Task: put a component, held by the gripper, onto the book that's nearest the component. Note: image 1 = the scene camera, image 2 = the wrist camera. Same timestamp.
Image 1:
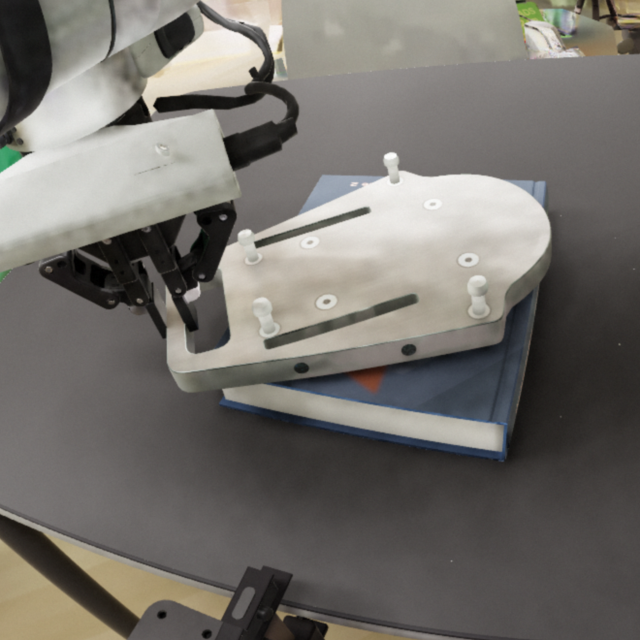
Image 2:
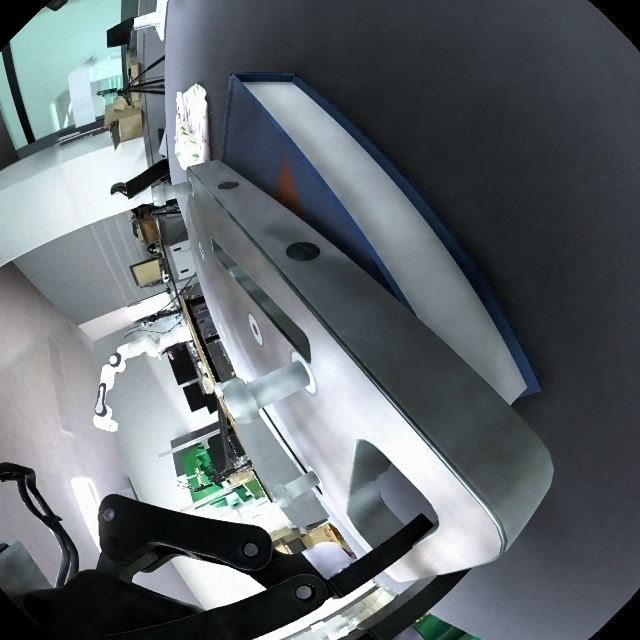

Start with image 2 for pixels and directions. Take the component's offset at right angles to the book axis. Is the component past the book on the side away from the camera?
No
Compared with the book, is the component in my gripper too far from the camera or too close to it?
It's too close to the camera.
